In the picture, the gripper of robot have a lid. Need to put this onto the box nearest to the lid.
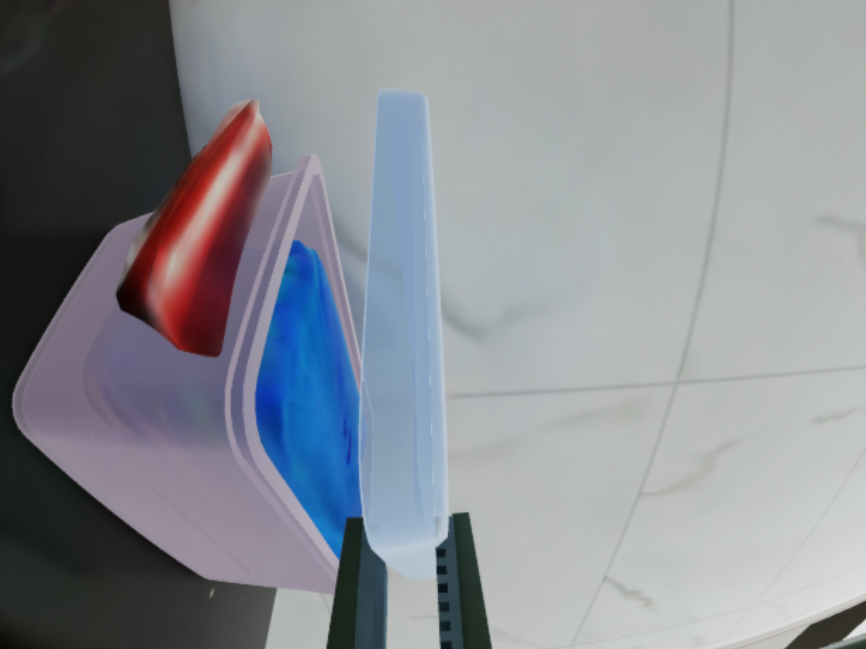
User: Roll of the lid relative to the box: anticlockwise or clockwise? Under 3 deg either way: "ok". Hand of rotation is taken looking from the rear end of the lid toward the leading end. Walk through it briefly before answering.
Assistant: Across its leading end, its midline runs from (401, 260) to (402, 575)
Matched to the box, that would run from (403, 280) to (399, 569)
So it's rolled about 12° anticlockwise
=> anticlockwise

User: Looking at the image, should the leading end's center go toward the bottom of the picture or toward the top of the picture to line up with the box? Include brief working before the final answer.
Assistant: Leading end at (401, 396), box at (341, 422)
Gap along the axis ≈ 25.8 mm
Pushed straight on, it lands at (335, 399)
Its miss has a component of 23.5 px toward the top of the picture
Scale that way ≈ 2.51 px/mm
Offset = 23.5 / 2.51 = 9.4 mm
=> down

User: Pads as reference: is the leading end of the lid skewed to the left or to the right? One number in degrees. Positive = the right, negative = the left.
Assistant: -88

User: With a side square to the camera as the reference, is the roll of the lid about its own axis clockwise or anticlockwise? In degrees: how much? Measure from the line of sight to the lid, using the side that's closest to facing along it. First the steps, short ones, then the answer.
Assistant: Across its leading end, its midline runs from (401, 260) to (402, 575)
Square to the camera, that would run from (397, 228) to (407, 564)
So it's rolled about 24° clockwise
=> clockwise, 24 deg
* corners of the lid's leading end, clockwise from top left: (380, 64), (412, 361), (415, 584), (355, 543)
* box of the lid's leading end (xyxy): [355, 64, 415, 584]
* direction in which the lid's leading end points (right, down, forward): [-1.00, 0.03, 0.04]
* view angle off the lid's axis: 86 deg
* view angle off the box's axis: 79 deg
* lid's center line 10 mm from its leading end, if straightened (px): (428, 395)
